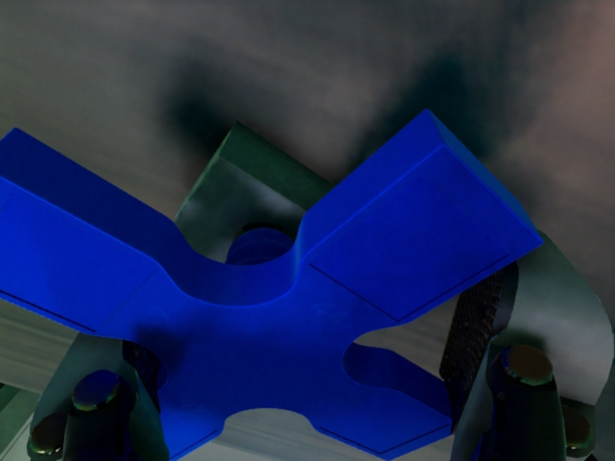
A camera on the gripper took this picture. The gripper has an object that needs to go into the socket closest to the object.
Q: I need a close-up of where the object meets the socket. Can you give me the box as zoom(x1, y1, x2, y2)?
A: zoom(140, 160, 420, 440)
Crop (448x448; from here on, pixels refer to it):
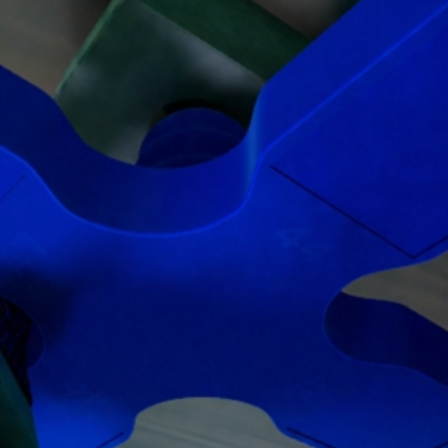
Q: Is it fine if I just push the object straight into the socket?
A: No. Tilt the object's rear end 7 degrees left, pivoting on its leading end. Move the object 5 mm away from the camera. Then push it straight in.
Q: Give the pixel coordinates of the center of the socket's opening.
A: (203, 143)
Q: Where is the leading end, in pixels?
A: (201, 139)
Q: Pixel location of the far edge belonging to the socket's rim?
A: (192, 181)
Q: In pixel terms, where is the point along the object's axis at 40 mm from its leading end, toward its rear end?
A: (183, 326)
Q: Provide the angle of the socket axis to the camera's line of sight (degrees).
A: 44 degrees
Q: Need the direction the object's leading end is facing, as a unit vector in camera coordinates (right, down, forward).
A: [-0.01, -0.65, 0.76]
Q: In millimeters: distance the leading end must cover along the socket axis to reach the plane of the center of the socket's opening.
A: 4 mm
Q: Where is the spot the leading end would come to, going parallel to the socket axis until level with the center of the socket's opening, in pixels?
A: (205, 124)
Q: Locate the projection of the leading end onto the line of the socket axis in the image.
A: (198, 158)
